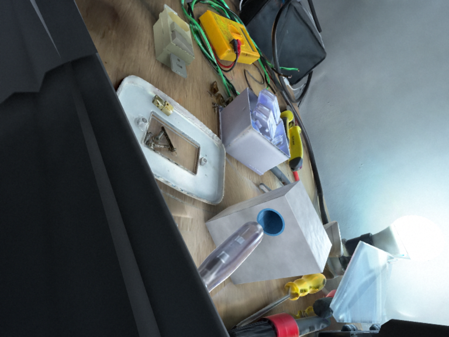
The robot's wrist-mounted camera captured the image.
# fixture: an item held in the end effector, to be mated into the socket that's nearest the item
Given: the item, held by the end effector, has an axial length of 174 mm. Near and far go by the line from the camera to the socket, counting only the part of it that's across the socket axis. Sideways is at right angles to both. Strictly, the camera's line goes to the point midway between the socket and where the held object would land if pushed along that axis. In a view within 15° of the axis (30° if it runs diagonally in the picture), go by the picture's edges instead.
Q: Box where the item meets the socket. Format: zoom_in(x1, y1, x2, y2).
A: zoom_in(190, 190, 300, 300)
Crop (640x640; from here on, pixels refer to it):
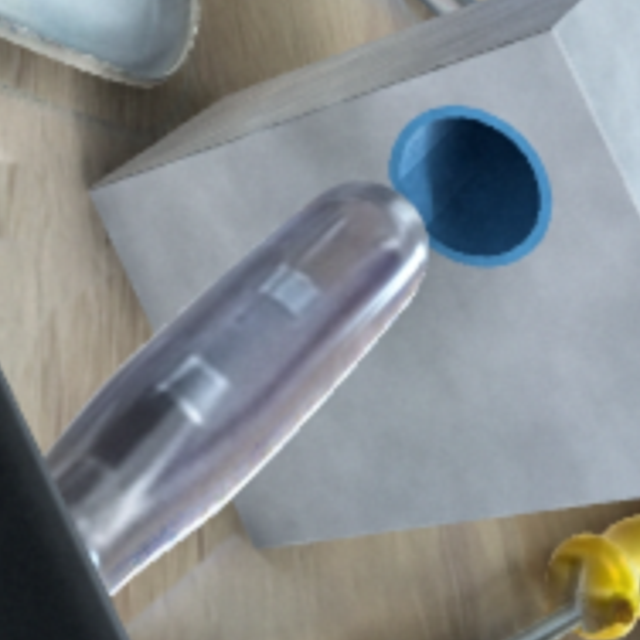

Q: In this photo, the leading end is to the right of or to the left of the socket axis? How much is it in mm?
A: 4.3 mm left

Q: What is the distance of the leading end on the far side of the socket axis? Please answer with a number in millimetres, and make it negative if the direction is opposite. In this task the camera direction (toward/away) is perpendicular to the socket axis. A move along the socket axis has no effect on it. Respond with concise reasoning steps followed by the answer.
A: Leading end at (379, 230), socket at (468, 187)
Gap along the axis ≈ 11.0 mm
Pushed straight in, it lands at (413, 195)
Its miss has a component of 44.5 px to the far side
Scale that way ≈ 6.27 px/mm
Offset = 44.5 / 6.27 = 7.1 mm
Final answer: 7.1

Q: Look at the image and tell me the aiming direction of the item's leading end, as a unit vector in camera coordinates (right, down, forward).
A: [0.52, -0.20, 0.83]

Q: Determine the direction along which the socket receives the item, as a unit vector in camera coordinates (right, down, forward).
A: [0.52, -0.22, 0.83]

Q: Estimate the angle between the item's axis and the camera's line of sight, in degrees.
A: 35

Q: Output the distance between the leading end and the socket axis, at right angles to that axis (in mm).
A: 8.3
